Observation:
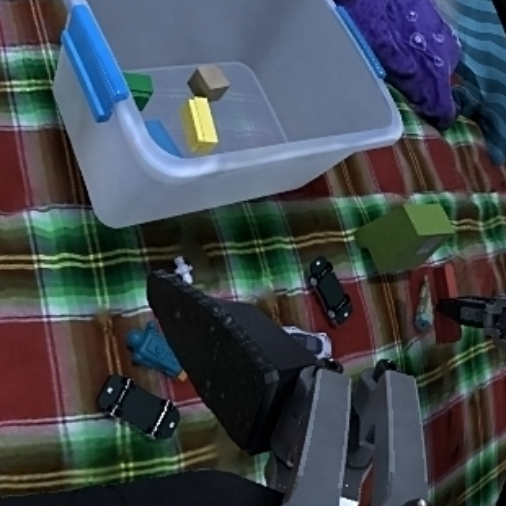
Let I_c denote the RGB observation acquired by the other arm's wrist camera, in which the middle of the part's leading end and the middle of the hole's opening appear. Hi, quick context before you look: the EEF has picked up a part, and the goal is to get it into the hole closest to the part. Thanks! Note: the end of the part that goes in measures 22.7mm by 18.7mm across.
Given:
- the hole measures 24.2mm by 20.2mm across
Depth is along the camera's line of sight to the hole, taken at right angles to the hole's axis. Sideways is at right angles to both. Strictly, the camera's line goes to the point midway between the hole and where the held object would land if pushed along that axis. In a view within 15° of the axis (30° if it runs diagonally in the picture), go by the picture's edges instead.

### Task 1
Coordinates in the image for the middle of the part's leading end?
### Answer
x=439, y=266
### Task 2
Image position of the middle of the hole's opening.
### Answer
x=429, y=245
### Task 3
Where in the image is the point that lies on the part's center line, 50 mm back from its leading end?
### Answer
x=448, y=323
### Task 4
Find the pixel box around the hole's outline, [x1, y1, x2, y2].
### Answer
[416, 237, 442, 253]
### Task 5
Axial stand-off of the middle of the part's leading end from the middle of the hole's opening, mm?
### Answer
23.2 mm
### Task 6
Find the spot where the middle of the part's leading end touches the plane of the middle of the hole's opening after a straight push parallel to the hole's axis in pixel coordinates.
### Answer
x=429, y=244
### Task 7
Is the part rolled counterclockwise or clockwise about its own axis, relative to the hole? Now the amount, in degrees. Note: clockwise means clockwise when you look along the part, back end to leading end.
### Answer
Can't tell exactly from this view: somewhere between 24 deg clockwise and 9 deg counterclockwise. A closer look or another angle would help.
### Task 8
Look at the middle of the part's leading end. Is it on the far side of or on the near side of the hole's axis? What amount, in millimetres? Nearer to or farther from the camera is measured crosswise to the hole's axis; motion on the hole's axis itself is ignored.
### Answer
Unclear from this view: probably between 22.0 mm to the near side and 1.0 mm to the far side. A closer look or another angle would help.
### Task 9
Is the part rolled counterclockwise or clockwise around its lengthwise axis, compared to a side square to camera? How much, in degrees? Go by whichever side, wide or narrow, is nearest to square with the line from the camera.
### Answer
Hard to tell from this view: somewhere between 7 deg counterclockwise and 41 deg counterclockwise. A closer look or another angle would help.
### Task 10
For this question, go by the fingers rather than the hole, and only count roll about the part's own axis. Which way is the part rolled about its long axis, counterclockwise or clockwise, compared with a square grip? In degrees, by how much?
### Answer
Hard to tell from this view: probably between 29 deg clockwise and 4 deg counterclockwise. I'd look again from closer, or from another side.
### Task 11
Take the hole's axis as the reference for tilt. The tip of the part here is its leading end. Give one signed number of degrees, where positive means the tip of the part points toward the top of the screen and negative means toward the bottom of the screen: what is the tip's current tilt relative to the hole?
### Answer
16
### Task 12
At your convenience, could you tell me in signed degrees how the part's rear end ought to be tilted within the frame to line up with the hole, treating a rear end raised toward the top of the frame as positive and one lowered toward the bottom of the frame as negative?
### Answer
+16°
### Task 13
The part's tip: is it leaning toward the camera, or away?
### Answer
toward
